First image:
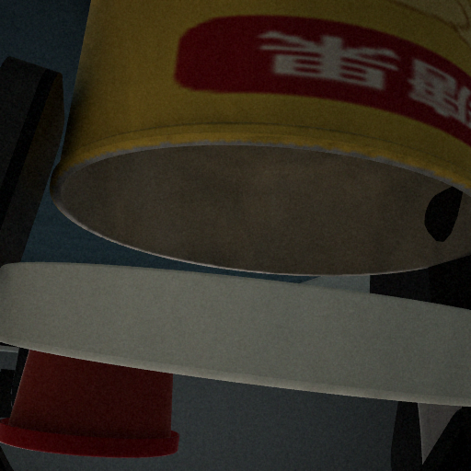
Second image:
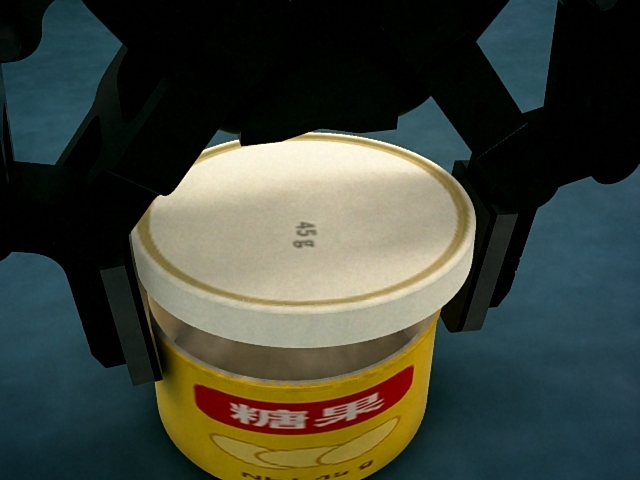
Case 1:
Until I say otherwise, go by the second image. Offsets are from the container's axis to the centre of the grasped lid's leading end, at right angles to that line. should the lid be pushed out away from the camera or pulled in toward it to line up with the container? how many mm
pushed out away from the camera, 4 mm
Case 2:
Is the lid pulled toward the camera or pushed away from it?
pulled
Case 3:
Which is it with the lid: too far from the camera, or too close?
Too close to the camera, 4 mm.
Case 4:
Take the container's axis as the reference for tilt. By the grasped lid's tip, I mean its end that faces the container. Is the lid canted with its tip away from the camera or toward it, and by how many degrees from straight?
Tip toward the camera, 4.8°
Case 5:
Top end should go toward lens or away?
toward
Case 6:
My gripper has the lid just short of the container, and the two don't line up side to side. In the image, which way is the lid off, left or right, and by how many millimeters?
Right, 3 mm
